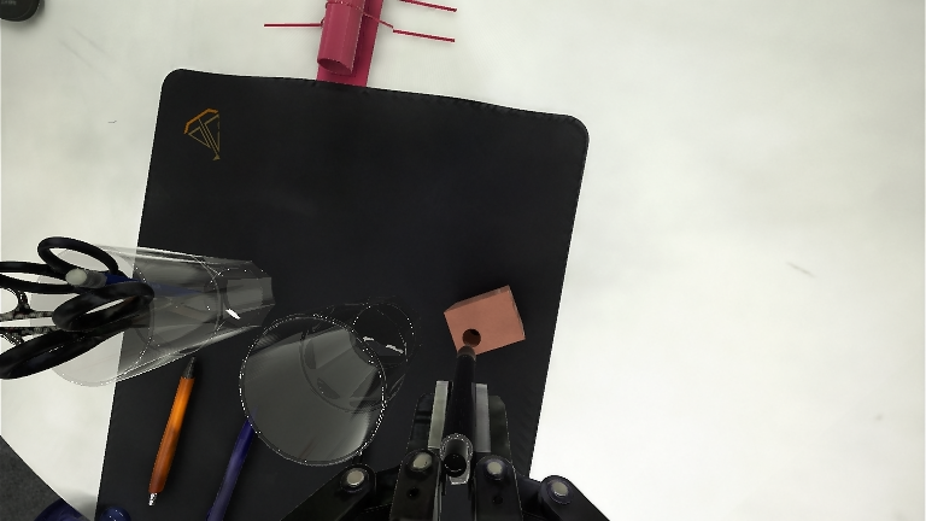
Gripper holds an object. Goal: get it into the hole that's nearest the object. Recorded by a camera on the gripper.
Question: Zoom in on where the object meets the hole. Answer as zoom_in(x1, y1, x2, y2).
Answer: zoom_in(390, 270, 520, 400)
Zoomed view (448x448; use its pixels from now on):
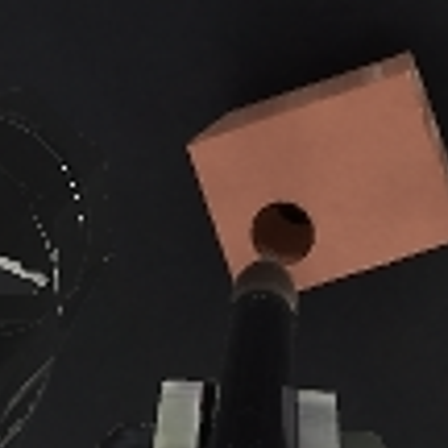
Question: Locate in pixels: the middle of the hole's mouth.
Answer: (282, 233)
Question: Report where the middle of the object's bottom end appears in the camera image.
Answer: (267, 263)
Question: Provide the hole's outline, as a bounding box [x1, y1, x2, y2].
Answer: [250, 201, 314, 265]
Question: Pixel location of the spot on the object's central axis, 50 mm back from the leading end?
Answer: (258, 349)
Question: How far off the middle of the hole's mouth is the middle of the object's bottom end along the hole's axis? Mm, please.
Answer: Can't tell exactly when looking along the axis: probably 0 to 11 mm. A look from the side would settle it.
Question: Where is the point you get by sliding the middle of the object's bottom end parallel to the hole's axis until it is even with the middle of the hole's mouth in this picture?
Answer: (272, 255)
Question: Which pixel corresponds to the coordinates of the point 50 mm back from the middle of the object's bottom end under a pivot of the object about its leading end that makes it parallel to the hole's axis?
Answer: (226, 342)
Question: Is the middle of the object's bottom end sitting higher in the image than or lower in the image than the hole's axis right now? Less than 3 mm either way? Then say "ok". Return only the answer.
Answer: lower
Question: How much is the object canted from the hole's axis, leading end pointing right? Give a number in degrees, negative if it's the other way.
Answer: -5
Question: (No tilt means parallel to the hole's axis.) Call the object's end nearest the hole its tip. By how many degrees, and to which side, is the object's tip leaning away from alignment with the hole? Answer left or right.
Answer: 5 degrees, left
